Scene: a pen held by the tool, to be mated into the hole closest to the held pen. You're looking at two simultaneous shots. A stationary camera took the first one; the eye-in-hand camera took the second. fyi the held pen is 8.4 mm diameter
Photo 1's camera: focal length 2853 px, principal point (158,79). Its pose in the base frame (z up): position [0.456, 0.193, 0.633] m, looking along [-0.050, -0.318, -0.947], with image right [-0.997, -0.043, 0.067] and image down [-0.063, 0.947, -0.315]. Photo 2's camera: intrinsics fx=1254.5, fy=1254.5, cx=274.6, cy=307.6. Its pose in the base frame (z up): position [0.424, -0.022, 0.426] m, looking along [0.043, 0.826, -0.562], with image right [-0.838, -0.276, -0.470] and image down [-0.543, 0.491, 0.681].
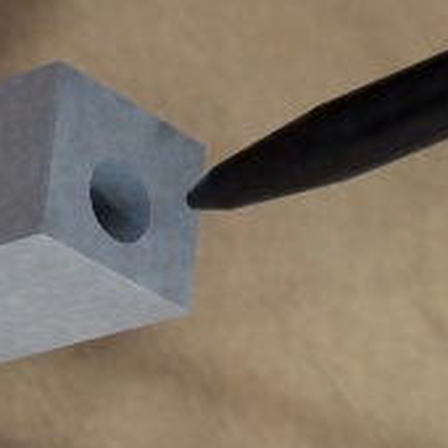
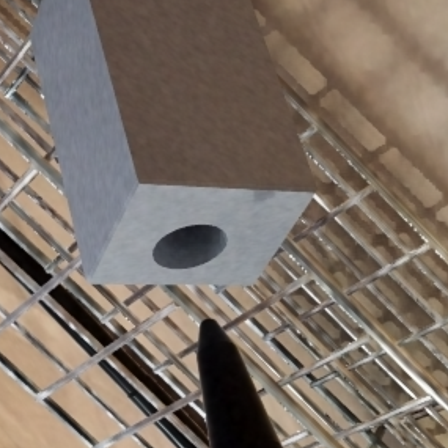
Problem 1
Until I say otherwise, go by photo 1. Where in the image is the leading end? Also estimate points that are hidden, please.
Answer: (190,201)
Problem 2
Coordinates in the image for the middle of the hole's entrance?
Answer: (120,199)
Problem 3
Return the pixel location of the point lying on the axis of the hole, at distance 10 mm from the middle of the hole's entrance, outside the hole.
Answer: (190,179)
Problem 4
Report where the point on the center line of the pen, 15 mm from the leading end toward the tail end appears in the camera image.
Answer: (297,157)
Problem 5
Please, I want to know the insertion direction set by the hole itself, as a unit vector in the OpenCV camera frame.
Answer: [-0.74, 0.24, 0.62]
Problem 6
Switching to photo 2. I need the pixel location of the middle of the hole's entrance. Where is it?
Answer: (190,247)
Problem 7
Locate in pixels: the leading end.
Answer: (207,321)
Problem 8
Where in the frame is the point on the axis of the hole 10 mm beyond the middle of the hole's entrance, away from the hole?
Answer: (209,313)
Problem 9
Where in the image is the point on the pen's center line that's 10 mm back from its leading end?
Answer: (226,388)
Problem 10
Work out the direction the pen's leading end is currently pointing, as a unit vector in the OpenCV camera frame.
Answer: [-0.26, -0.79, 0.56]
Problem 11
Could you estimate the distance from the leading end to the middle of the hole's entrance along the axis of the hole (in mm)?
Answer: 10
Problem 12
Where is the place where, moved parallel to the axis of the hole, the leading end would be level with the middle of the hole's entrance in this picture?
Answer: (189,257)
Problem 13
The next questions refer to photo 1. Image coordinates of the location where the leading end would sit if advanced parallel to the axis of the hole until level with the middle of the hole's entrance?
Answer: (123,221)
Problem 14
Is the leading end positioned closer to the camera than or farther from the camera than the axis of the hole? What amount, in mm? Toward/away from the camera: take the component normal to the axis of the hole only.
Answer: 1 mm closer
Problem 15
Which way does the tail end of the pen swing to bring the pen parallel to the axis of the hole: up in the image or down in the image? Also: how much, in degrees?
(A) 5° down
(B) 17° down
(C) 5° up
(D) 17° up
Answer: A
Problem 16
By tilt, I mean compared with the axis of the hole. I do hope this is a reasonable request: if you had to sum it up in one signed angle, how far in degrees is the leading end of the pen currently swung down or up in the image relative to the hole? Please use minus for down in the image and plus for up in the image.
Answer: -5°
